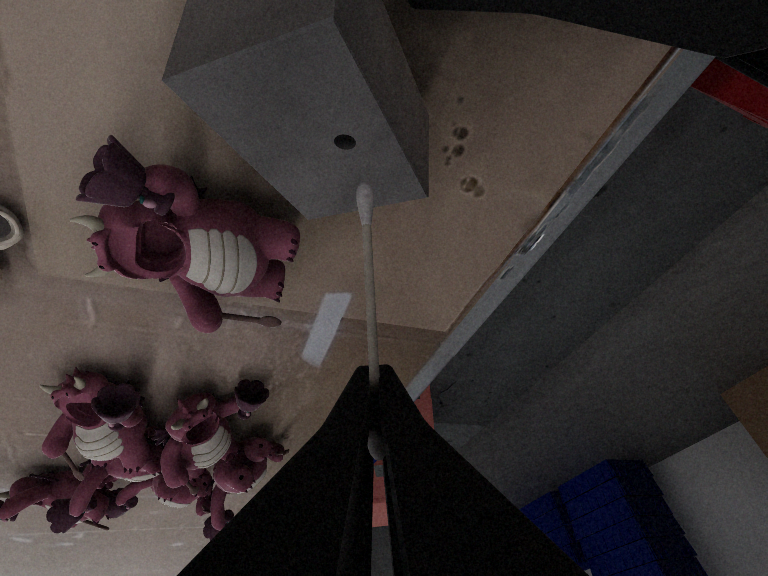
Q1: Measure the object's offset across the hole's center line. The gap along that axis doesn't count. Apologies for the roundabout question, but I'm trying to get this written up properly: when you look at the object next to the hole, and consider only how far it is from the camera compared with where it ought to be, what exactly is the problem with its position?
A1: It's too far from the camera
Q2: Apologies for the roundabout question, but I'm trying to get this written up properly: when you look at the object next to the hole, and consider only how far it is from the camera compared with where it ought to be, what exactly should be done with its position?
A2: Move it closer to the camera
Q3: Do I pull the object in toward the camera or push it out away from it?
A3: Pull it in toward the camera, 4 mm.
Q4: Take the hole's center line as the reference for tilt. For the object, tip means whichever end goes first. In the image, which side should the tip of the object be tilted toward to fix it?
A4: Right
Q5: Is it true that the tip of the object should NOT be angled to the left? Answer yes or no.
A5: yes
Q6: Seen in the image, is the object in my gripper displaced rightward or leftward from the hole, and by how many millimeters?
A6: Rightward, 6 mm
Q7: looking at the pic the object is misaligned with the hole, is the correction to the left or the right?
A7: to the left
